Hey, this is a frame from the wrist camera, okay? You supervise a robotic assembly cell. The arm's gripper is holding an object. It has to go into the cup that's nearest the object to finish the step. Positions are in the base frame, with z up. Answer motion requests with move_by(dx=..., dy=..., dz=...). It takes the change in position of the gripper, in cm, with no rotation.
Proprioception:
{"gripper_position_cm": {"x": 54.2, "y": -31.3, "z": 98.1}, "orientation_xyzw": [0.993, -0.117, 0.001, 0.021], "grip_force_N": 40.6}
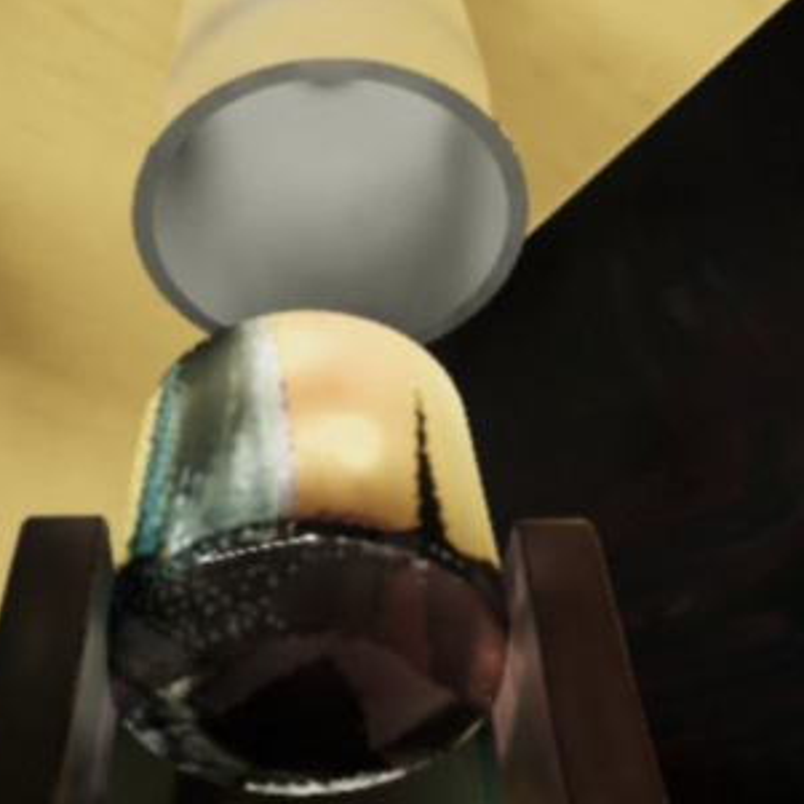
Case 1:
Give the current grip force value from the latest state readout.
40.6 N

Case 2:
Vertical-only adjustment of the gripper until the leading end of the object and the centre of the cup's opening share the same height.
move_by(dx=0.0, dy=0.0, dz=-3.9)
